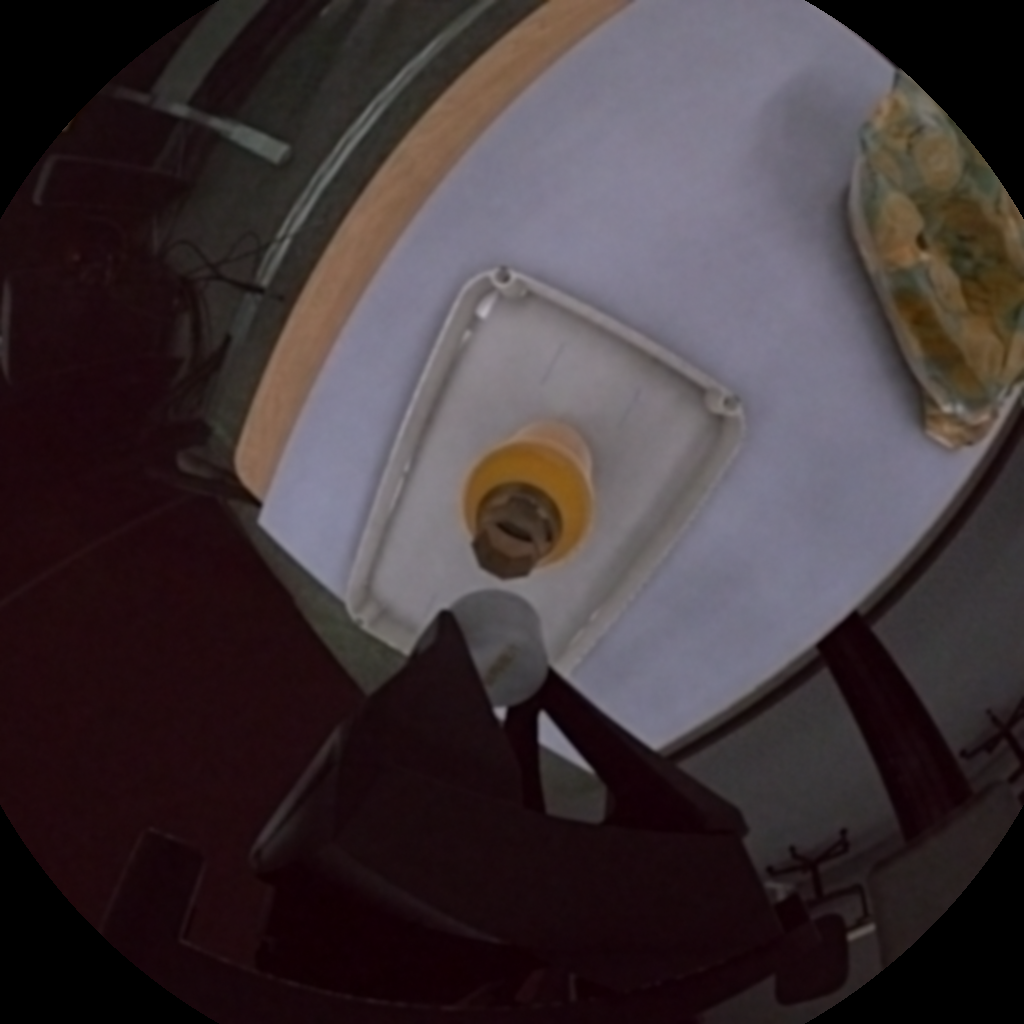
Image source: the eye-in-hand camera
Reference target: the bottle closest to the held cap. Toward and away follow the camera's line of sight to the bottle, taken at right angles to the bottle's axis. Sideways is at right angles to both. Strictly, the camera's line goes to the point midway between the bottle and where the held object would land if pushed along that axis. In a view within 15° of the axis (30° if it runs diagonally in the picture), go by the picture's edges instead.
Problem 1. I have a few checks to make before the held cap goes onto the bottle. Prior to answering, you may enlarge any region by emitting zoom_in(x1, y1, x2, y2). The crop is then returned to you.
zoom_in(360, 450, 610, 700)
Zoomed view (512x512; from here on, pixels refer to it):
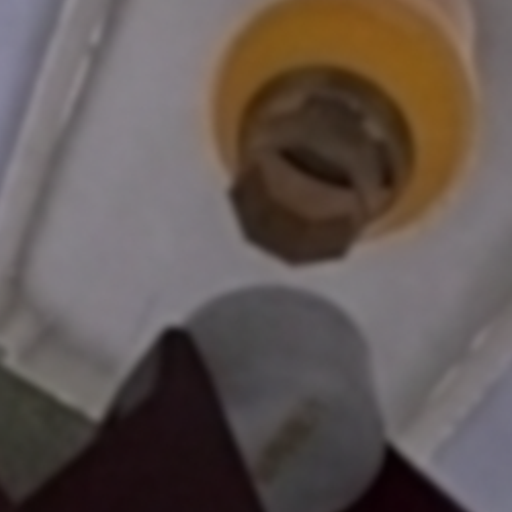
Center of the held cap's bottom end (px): [268, 372]
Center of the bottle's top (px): [297, 205]
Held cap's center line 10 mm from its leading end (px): [270, 414]
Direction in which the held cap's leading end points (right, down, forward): [-0.08, -0.34, 0.94]
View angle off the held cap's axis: 36°
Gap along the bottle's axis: 30.5 mm
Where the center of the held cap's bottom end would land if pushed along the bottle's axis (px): [310, 269]
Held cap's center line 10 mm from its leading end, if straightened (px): [250, 415]
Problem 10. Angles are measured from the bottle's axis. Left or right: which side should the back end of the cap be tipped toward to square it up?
Left
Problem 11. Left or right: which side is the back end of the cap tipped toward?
Right
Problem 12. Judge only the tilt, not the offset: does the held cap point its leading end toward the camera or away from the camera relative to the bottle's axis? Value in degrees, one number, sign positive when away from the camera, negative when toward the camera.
8
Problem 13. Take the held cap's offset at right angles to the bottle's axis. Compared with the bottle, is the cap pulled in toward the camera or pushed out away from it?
Pushed out
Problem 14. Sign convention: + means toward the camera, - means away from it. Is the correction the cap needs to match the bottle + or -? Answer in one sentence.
The correction is +.
